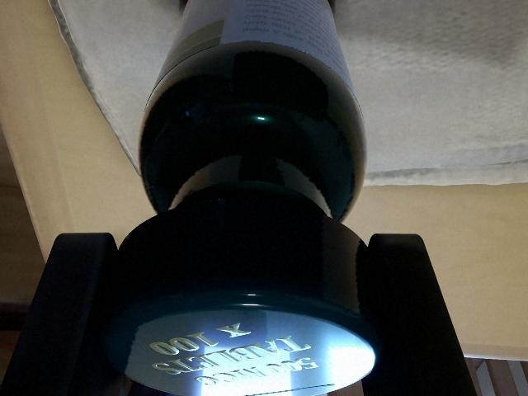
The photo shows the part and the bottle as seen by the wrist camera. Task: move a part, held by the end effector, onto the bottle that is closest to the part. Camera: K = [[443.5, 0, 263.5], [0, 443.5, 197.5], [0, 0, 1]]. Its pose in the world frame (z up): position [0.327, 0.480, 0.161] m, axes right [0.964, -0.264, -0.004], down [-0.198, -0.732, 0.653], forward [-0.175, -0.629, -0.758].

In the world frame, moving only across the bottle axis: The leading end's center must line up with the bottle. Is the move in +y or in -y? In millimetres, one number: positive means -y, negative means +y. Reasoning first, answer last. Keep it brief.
Move right ≈ 0.4 mm, along [0.95, -0.31, 0.00]
Move away from the camera ≈ 2.3 mm, along [-0.31, -0.95, 0.00]
y: 0.4 × -0.31 + 2.3 × -0.95 = -2.3 mm
Answer: 2.3
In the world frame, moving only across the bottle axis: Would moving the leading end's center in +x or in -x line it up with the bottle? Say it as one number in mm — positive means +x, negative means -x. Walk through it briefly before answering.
Move right ≈ 0.4 mm, along [0.95, -0.31, 0.00]
Move away from the camera ≈ 2.3 mm, along [-0.31, -0.95, 0.00]
x: 0.4 × 0.95 + 2.3 × -0.31 = -0.3 mm
Answer: -0.3
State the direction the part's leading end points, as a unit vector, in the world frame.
[0.05, 0.16, -0.99]
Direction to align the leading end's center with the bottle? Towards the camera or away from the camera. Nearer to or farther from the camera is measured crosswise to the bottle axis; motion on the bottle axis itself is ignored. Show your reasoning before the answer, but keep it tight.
Leading end at (245,275), bottle at (249,247)
Gap along the axis ≈ 8.0 mm
Pushed straight on, it lands at (247,238)
Its miss has a component of 9.0 px towards the camera
Scale that way ≈ 3.95 px/mm
Offset = 9.0 / 3.95 = 2.3 mm
Answer: Away
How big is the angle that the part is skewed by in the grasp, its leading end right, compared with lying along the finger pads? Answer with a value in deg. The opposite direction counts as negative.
2
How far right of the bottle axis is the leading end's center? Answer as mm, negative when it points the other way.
-0.4
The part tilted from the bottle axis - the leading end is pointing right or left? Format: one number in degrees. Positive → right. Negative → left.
0
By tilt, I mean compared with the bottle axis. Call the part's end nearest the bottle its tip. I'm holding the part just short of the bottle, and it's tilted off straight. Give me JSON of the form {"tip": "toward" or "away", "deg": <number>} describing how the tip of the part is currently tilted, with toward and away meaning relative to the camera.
{"tip": "toward", "deg": 10}
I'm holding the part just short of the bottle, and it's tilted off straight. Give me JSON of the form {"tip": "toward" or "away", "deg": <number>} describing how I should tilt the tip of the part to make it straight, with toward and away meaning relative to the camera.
{"tip": "away", "deg": 10}
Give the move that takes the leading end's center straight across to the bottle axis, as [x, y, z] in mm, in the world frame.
[-0.3, -2.3, 0.0]
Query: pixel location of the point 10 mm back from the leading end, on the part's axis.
(243,336)
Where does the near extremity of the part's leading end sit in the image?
(249,195)
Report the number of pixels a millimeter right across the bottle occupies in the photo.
5.7
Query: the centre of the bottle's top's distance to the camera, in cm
7.9 cm
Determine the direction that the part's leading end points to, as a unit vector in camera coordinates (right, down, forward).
[0.01, -0.77, 0.64]
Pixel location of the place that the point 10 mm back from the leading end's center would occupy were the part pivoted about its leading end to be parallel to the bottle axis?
(243,330)
